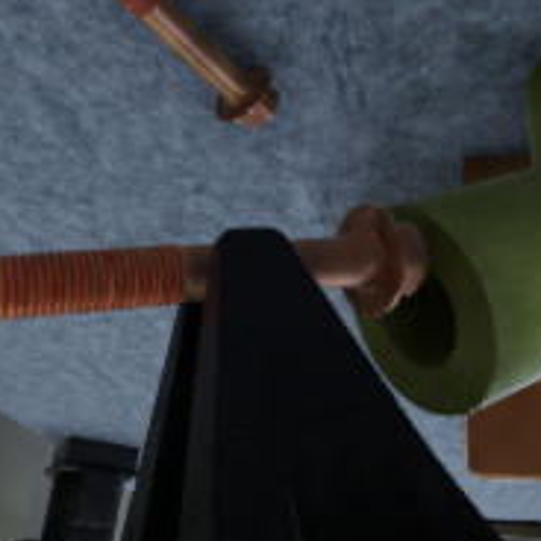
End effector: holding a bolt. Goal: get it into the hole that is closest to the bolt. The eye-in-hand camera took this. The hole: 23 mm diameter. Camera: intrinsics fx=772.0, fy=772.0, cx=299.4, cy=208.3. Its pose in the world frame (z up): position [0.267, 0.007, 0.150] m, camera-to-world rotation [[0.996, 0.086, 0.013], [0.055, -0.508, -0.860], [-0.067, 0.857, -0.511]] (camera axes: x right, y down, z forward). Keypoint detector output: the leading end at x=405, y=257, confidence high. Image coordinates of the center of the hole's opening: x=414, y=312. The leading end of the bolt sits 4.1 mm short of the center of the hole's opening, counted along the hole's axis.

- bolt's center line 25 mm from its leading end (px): x=290, y=265
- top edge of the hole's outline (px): x=394, y=257
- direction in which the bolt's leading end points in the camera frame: [0.86, -0.03, 0.52]
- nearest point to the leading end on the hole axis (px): x=399, y=318
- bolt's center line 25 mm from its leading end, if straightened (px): x=294, y=292
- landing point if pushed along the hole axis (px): x=421, y=251

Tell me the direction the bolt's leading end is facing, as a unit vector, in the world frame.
[0.86, -0.38, -0.34]

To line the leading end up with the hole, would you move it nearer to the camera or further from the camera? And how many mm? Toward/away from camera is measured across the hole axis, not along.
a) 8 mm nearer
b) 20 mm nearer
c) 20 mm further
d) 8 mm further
d

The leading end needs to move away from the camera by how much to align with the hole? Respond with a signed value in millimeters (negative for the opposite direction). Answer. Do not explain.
8

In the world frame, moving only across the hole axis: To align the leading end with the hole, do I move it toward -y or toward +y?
-y

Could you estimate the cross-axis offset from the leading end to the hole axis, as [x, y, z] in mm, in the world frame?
[0.7, -11.0, 7.7]

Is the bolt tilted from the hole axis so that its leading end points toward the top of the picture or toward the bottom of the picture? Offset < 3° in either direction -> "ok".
down

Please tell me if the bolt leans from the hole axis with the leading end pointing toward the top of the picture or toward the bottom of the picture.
down

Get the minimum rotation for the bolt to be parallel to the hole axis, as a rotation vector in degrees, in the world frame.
[5, 9, 3]
